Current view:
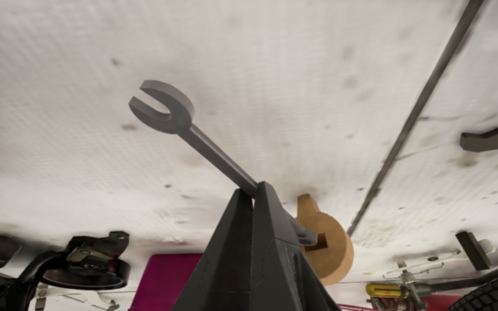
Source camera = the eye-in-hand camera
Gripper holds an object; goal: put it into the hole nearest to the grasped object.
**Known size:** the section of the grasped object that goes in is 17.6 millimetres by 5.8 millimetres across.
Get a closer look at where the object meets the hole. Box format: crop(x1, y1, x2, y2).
crop(270, 190, 370, 290)
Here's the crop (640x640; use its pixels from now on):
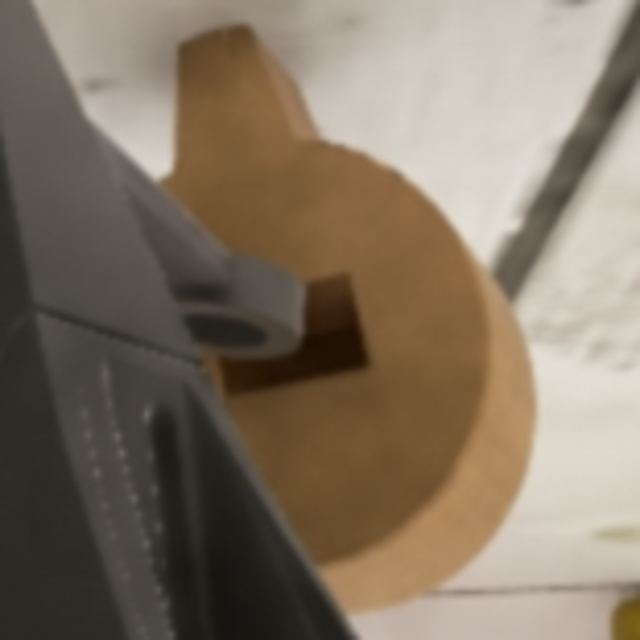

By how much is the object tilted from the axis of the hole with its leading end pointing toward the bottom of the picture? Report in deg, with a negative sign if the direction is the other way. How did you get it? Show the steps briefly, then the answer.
Leading end at x=251, y=332
20 mm back along its center line: x=177, y=267
If it were straight, that would be at x=184, y=273
The difference has a component of 7.6 px toward the top of the picture
At about 9.13 px/mm, that's 7.6 / 9.13 = 0.8 mm
Its tail end leans asin(0.8 / 20) = 2° that way, so its leading end points toward the bottom of the picture
Answer: 2

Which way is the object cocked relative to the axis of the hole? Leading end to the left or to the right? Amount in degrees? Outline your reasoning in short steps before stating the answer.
Leading end at x=251, y=332
20 mm back along its center line: x=177, y=267
If it were straight, that would be at x=184, y=273
The difference has a component of 5.8 px to the left
At about 8.97 px/mm, that's 5.8 / 8.97 = 0.6 mm
Its tail end leans asin(0.6 / 20) = 2° that way, so its leading end points to the right
Answer: Right, 2°

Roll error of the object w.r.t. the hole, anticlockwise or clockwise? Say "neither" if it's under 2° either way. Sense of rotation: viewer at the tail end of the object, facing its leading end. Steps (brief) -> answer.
Across its leading end, its midline runs from x=250, y=358 to x=253, y=307
Matched to the hole, that would run from x=255, y=357 to x=247, y=308
So it's rolled about 13° clockwise
Answer: Clockwise

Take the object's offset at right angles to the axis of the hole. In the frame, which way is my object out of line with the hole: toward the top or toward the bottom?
bottom

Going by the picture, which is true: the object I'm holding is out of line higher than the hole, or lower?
lower
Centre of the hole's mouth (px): x=265, y=339
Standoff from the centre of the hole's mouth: 8.7 mm
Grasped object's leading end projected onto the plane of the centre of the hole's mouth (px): x=278, y=356
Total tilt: 3°
